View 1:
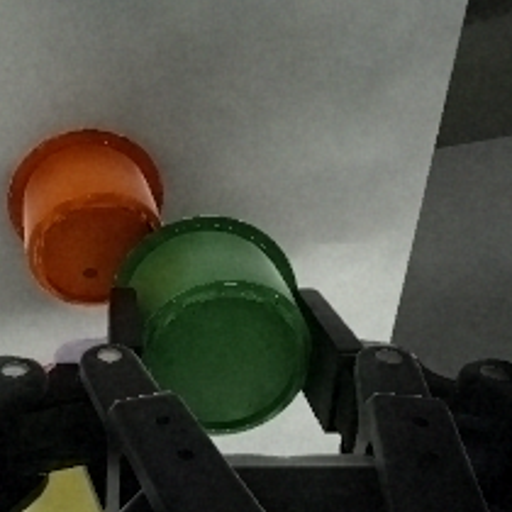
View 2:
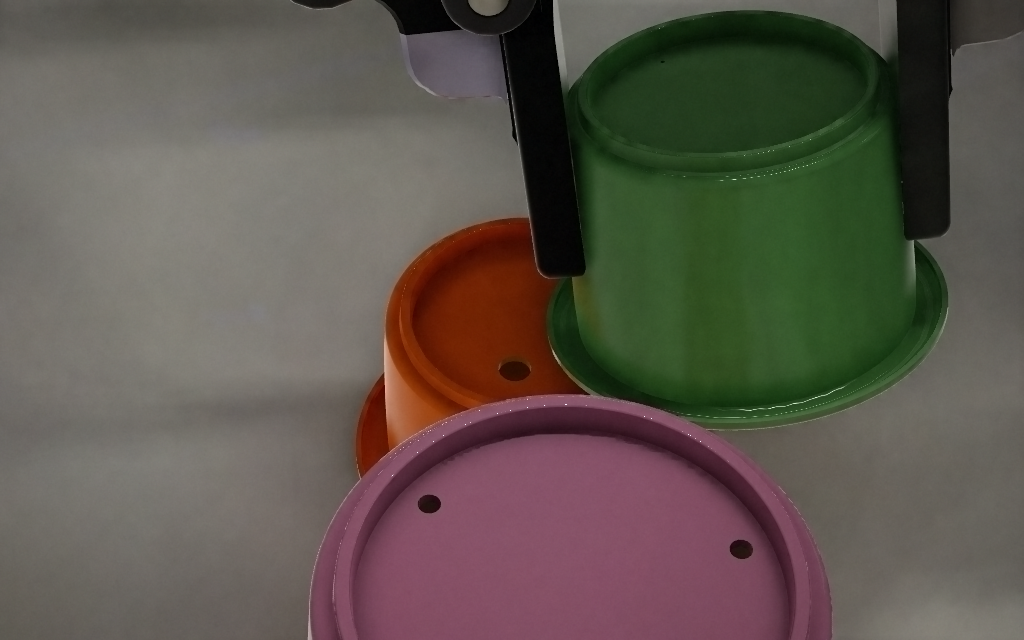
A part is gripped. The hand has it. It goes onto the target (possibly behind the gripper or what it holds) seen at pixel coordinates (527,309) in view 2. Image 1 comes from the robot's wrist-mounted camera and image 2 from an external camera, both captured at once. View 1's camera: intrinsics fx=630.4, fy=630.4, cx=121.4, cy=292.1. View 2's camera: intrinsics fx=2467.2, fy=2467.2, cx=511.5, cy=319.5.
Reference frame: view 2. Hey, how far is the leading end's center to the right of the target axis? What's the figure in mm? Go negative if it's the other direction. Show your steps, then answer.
Leading end at [746, 315], target at [527, 309]
Gap along the axis ≈ 11.4 mm
Pushed straight on, it lands at [738, 367]
Its miss has a component of 215.8 px right
Scale that way ≈ 7.03 px/mm
Offset = 215.8 / 7.03 = 30.7 mm
Answer: 30.7
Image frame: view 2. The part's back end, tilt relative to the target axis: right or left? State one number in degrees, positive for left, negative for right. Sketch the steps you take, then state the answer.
Leading end at [746, 315]
30 mm back along its center line: [730, 126]
If it were straight, that would be at [767, 164]
The difference has a component of 37.5 px left
At about 7.74 px/mm, that's 37.5 / 7.74 = 4.8 mm
Its back end leans asin(4.8 / 30) = 9° that way, so its leading end points right
Answer: 9
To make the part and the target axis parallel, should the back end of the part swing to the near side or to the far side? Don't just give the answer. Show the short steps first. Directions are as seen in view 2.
Leading end at [746, 315]
30 mm back along its center line: [730, 126]
If it were straight, that would be at [767, 164]
The difference has a component of 42.0 px to the far side
At about 5.5 px/mm, that's 42.0 / 5.5 = 7.6 mm
Its back end leans asin(7.6 / 30) = 15° that way, so its leading end points to the near side
Answer: near side
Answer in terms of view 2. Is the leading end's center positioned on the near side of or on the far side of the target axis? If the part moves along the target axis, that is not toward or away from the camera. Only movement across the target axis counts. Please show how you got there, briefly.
View 2: leading end at [746, 315], target at [527, 309]
View 1: leading end at [202, 304], target at [98, 257]
Let g be the gap along the axis, d the offset away from view 2's camera, and s the offset to the right in view 2
s ≈ 30.7 mm
In view 2 it looks 0.3 mm out along the axis: 0.65 g + 0.76 d - 0.05 s = 0.3
In view 1 it looks 19.8 mm out along the axis: 0.59 g - 0.77 d + 0.24 s = 19.8
Solving: g = 11.4 mm, d = -7.4 mm
Answer: near side
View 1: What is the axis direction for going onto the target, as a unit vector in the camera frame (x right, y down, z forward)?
[-0.15, -0.62, 0.77]
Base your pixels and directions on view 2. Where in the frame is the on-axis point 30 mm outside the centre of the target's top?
[532, 164]
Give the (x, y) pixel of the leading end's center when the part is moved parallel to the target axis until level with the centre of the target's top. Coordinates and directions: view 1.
[193, 281]
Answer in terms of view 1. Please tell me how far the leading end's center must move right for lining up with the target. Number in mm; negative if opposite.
-25.0
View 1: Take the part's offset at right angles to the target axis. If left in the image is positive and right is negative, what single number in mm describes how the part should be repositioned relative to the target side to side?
+25.0 mm
